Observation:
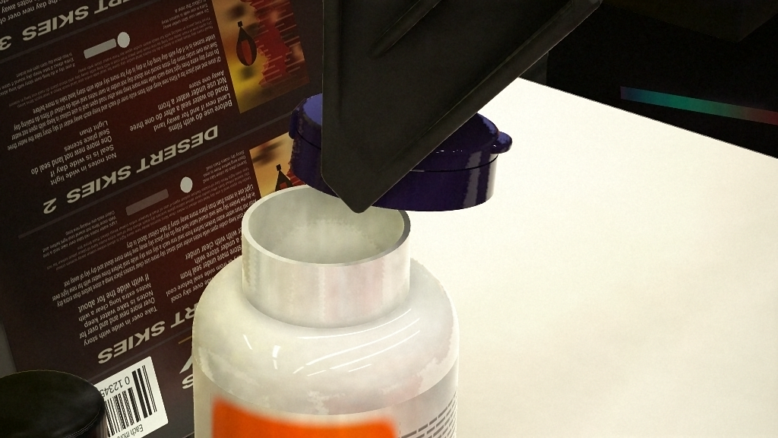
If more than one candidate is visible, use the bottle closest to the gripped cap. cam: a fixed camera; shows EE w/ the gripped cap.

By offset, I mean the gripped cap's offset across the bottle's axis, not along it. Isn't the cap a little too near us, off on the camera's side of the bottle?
Yes
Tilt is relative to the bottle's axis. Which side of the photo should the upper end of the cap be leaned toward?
The left.
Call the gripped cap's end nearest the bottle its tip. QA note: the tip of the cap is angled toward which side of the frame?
Left
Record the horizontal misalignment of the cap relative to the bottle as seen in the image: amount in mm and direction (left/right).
15 mm right
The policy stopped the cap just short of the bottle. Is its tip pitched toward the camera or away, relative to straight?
Its tip is pitched toward the camera.
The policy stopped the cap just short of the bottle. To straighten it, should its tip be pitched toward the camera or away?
Its tip should be pitched away from the camera.
